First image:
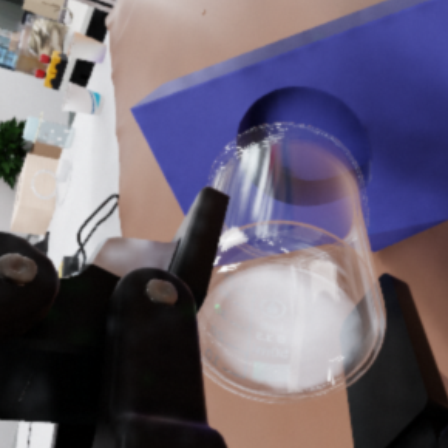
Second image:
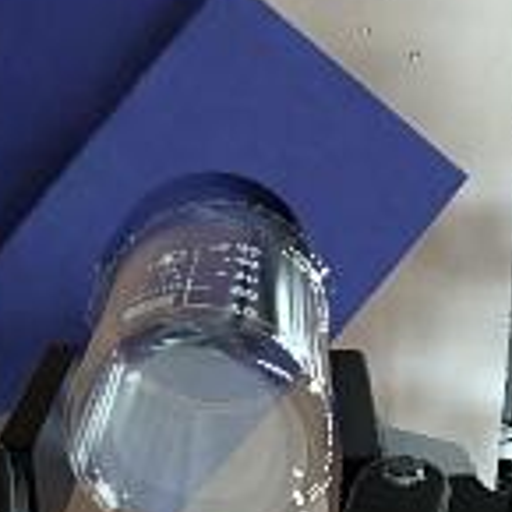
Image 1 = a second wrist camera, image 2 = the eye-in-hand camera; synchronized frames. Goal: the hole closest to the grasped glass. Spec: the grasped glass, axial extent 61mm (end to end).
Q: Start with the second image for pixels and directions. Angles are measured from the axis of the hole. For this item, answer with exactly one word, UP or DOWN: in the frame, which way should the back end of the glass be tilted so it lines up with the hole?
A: UP
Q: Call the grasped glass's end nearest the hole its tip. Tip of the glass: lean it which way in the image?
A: Left
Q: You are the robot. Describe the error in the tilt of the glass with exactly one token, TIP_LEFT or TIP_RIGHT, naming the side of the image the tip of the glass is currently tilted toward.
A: TIP_RIGHT
